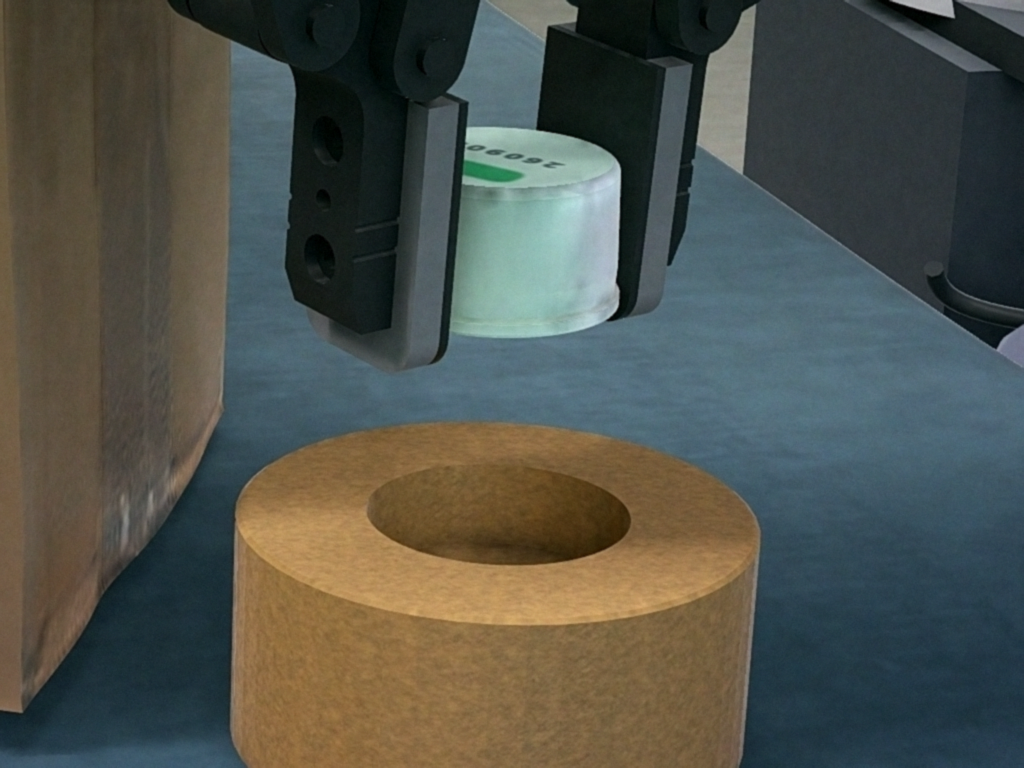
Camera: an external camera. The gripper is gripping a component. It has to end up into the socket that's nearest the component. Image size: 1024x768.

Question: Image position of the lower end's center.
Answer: (494, 300)
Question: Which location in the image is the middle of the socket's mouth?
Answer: (498, 512)
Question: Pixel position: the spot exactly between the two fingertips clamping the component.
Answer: (488, 279)
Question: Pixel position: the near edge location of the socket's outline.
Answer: (496, 565)
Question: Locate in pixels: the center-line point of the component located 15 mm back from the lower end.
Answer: (499, 193)
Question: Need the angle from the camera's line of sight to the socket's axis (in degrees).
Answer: 68
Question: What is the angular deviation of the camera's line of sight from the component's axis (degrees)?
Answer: 72
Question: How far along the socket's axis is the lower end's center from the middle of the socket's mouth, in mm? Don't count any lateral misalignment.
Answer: 30.3 mm
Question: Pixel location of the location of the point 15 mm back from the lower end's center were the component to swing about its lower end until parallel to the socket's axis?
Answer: (499, 194)
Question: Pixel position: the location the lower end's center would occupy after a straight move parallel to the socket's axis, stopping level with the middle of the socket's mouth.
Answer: (483, 506)
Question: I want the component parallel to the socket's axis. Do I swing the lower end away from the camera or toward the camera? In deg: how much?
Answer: 1° away
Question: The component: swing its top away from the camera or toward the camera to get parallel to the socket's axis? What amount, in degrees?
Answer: 1° toward
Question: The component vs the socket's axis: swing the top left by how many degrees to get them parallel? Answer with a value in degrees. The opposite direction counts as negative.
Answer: 0
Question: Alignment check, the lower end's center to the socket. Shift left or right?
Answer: right
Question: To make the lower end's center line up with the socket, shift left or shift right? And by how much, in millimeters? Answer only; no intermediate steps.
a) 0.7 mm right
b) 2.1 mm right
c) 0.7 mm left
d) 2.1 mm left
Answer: b
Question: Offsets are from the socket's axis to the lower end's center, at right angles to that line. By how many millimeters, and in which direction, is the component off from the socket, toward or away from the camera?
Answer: 2.0 mm away from the camera
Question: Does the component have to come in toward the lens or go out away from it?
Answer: in
